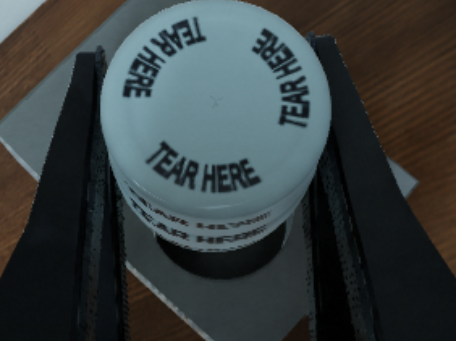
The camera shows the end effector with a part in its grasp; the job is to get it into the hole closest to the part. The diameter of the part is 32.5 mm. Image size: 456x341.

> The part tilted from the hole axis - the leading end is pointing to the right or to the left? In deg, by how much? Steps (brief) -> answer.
Leading end at (212, 160)
30 mm back along its center line: (215, 106)
If it were straight, that would be at (213, 102)
The difference has a component of 2.1 px to the right
At about 7.45 px/mm, that's 2.1 / 7.45 = 0.3 mm
Its tail end leans asin(0.3 / 30) = 1° that way, so its leading end points to the left
=> left, 1 degree

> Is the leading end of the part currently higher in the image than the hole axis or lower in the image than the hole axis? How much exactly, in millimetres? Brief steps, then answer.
Leading end at (212, 160), hole at (221, 208)
Gap along the axis ≈ 53.4 mm
Pushed straight in, it lands at (211, 219)
Its miss has a component of 11.1 px toward the bottom of the picture
Scale that way ≈ 4.16 px/mm
Offset = 11.1 / 4.16 = 2.7 mm
=> lower, 2.7 mm

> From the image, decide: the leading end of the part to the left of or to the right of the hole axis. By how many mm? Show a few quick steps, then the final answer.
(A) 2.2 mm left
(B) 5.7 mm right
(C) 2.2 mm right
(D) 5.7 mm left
Leading end at (212, 160), hole at (221, 208)
Gap along the axis ≈ 53.4 mm
Pushed straight in, it lands at (211, 219)
Its miss has a component of 9.6 px to the left
Scale that way ≈ 4.28 px/mm
Offset = 9.6 / 4.28 = 2.2 mm
=> A
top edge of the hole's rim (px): (221, 139)
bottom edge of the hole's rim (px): (221, 279)
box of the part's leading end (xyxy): [119, 73, 305, 252]
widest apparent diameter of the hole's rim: 145 px
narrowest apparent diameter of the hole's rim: 140 px
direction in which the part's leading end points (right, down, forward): [-0.02, 0.39, 0.92]
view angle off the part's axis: 14 degrees
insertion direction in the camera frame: [-0.01, 0.41, 0.91]
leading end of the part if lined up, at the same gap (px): (225, 145)
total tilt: 1 degree
